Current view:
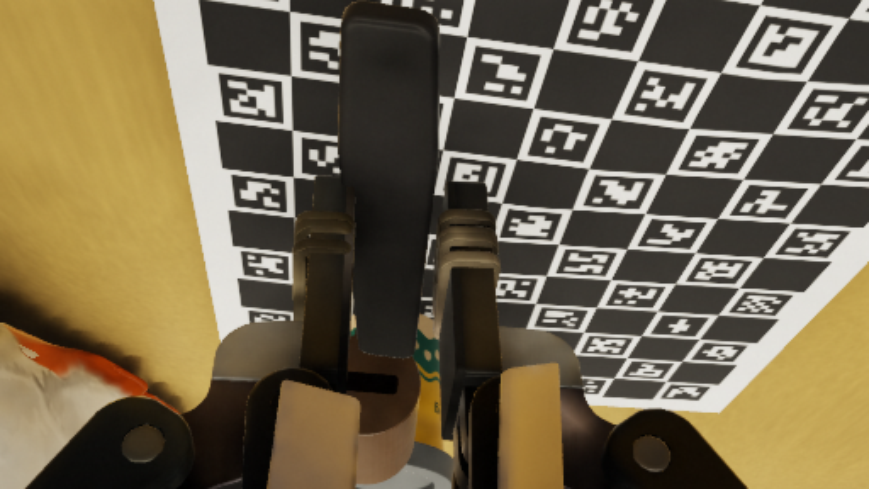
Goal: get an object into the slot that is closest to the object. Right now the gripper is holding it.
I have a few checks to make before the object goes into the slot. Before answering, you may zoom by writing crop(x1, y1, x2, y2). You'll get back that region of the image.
crop(280, 220, 490, 430)
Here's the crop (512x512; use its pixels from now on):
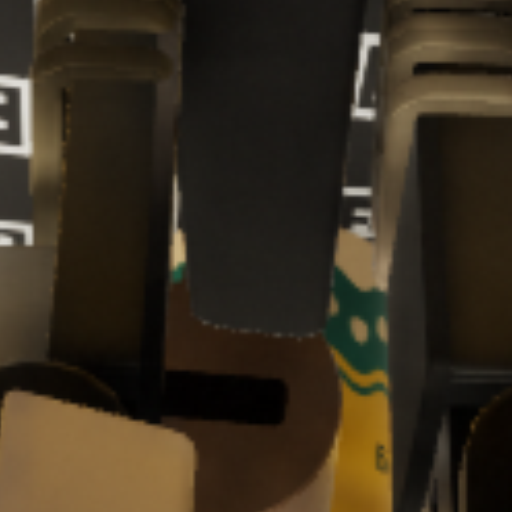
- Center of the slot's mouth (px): (209, 396)
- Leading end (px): (261, 318)
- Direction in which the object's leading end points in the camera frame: [-0.05, 0.52, 0.86]
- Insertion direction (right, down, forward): [-0.06, 0.51, 0.86]
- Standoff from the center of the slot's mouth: 17 mm
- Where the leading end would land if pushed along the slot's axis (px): (259, 390)
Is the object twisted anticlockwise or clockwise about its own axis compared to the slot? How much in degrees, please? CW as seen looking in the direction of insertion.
2 degrees clockwise
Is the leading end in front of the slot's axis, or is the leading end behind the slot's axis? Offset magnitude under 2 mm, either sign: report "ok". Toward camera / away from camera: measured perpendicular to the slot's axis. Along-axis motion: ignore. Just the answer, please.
ok
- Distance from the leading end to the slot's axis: 5 mm
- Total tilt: 1 degree
